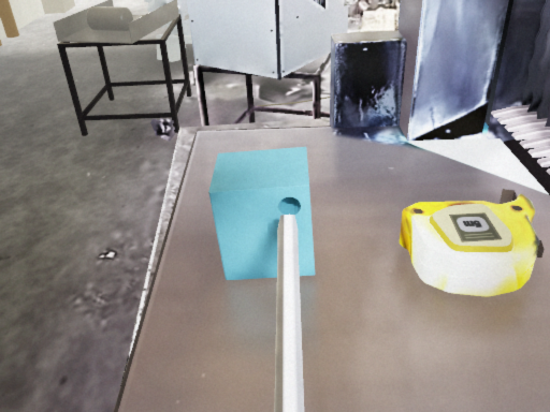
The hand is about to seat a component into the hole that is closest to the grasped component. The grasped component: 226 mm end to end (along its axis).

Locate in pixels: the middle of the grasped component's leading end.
[287, 215]
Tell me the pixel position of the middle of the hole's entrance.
[289, 206]
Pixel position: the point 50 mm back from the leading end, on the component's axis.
[286, 294]
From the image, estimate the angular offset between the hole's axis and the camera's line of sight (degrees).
33 degrees
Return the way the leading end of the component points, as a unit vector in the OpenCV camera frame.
[0.03, -0.52, 0.86]
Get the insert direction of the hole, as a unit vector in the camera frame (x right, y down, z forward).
[0.02, -0.54, 0.84]
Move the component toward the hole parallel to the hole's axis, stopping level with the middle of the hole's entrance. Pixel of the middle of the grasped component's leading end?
[287, 199]
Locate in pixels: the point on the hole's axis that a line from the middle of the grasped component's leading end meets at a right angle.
[289, 222]
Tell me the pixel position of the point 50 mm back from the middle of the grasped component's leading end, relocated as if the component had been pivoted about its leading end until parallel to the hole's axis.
[288, 298]
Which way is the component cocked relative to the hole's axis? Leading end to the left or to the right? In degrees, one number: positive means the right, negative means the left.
1
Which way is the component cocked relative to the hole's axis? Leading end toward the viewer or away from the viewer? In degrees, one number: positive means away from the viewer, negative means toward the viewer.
2
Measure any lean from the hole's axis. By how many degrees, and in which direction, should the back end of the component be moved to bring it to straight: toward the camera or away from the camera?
2°, away from the camera
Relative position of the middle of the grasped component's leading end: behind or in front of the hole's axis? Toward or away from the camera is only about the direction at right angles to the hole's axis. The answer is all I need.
in front
